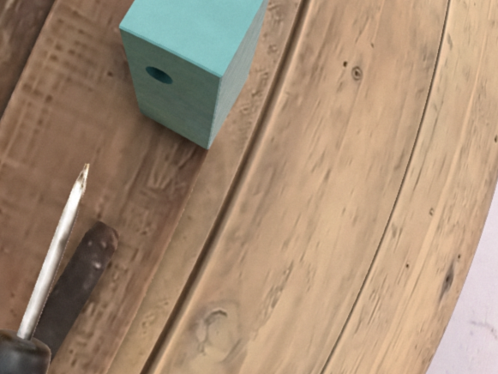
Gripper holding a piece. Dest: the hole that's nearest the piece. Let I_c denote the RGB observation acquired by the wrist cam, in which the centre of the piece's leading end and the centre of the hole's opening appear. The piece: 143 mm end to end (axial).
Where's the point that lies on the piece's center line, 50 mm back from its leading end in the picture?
(25, 329)

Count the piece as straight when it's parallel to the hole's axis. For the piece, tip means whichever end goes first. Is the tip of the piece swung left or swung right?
It's swung left.

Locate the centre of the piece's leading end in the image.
(87, 163)

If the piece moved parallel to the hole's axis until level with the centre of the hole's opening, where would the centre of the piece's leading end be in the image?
(146, 65)

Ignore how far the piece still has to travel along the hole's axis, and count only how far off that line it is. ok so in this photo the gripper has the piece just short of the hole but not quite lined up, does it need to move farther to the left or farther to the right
farther to the right

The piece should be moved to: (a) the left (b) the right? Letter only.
b

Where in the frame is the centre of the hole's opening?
(159, 75)

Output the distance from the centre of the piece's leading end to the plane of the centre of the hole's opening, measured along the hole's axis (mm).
34.0 mm

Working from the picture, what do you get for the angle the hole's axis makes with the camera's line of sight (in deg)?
72°

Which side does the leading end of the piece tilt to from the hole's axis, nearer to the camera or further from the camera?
Further

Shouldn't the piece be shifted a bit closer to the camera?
No

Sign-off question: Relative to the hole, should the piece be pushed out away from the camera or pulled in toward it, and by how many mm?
Out away from the camera, 2.1 mm
